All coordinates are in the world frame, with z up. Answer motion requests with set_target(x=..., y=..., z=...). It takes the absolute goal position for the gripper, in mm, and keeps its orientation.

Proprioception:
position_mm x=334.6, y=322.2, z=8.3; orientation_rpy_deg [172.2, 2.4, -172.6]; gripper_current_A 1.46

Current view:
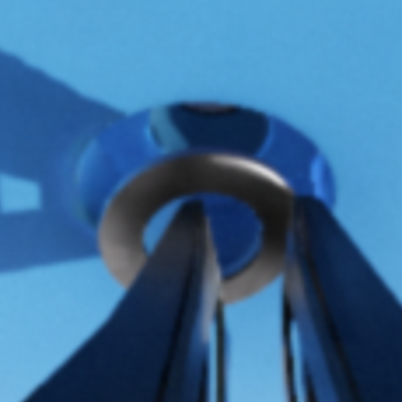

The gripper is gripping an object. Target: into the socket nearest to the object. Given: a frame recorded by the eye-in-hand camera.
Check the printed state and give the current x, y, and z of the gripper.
x=334.6, y=322.2, z=8.3

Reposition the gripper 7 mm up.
set_target(x=334.6, y=322.2, z=15.3)
